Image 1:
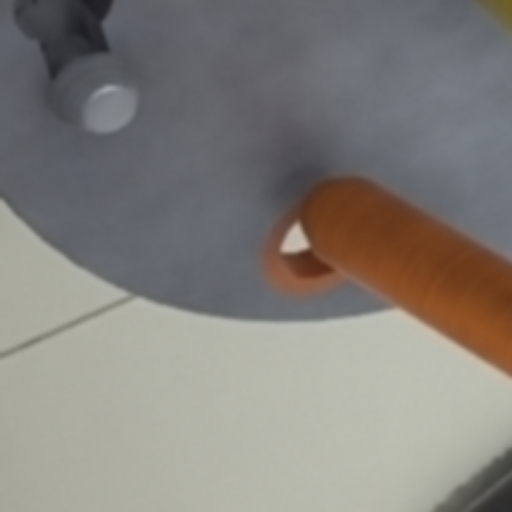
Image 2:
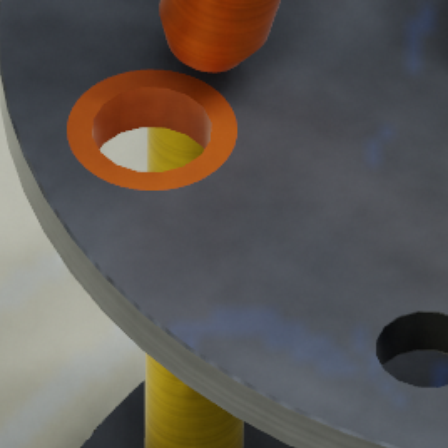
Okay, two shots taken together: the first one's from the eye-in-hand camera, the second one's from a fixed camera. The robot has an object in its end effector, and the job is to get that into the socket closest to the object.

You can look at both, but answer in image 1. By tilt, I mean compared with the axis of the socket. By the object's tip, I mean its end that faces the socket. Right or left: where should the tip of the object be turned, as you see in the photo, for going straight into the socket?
right
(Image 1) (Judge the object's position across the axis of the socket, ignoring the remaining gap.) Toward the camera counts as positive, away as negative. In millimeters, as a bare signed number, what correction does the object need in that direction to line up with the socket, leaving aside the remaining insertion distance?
-9.9
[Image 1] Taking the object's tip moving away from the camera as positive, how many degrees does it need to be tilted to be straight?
-1.6°
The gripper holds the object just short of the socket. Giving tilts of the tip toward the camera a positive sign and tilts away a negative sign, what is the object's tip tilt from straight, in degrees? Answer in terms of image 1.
-1.6°
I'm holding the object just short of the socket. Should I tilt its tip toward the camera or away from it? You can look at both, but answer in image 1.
Toward the camera.
